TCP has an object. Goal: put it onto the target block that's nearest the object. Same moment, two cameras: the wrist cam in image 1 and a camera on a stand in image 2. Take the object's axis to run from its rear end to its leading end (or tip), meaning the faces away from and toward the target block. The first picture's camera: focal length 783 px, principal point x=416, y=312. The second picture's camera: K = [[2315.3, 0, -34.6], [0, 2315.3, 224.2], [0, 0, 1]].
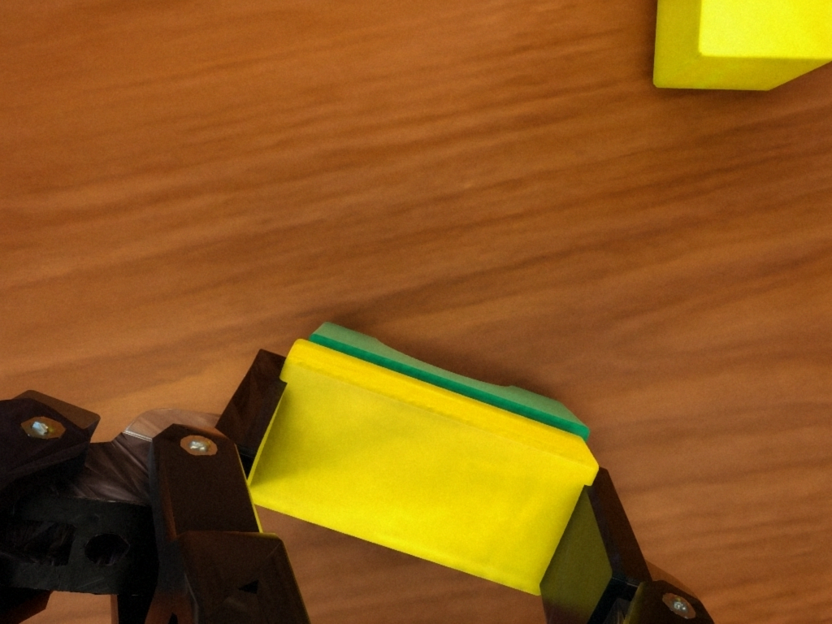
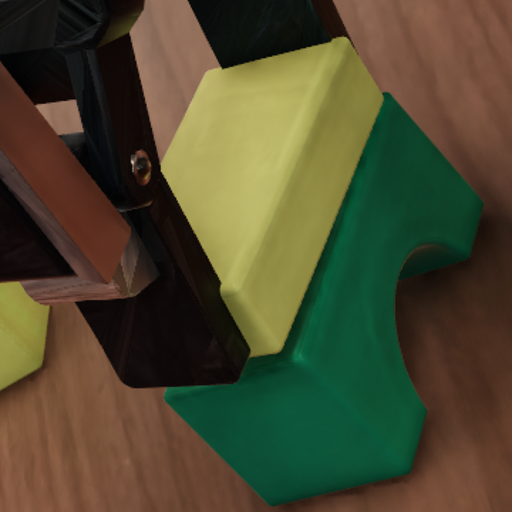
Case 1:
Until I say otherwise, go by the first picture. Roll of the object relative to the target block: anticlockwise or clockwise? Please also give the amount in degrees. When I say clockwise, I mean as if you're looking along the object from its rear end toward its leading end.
Clockwise, 1 degree

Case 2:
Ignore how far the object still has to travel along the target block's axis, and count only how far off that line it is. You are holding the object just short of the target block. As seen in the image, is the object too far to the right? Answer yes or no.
No

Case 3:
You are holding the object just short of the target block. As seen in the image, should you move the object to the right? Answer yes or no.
Yes

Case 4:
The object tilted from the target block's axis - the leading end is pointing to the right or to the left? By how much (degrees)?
Left, 1 degree

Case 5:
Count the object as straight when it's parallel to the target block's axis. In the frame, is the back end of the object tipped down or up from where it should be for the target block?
down

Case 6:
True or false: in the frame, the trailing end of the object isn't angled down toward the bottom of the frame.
False

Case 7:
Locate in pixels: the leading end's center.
x=417, y=451

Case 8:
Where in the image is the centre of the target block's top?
x=428, y=448

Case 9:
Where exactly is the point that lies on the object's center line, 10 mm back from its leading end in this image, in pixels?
x=419, y=472

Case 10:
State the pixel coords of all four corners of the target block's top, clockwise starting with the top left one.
x=310, y=331, x=593, y=428, x=544, y=562, x=263, y=467

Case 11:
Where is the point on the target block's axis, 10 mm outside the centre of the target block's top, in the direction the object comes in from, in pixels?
x=430, y=461

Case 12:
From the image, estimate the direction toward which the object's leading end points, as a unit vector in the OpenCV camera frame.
[-0.03, -0.22, 0.98]

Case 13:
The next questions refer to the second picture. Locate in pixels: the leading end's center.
x=263, y=235

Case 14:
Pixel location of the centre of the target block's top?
x=276, y=239

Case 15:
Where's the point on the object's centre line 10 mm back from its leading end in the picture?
x=233, y=190

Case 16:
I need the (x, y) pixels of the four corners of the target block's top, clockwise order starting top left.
x=254, y=137, x=390, y=85, x=301, y=358, x=157, y=401

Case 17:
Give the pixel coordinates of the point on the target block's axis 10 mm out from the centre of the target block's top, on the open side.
x=239, y=200

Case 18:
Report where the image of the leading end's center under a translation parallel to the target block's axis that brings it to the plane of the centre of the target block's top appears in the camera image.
x=275, y=248

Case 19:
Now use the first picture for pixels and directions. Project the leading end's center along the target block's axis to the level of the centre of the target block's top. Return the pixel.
x=417, y=447

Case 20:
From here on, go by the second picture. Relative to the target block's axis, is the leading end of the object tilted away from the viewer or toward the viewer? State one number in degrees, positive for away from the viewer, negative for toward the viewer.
3
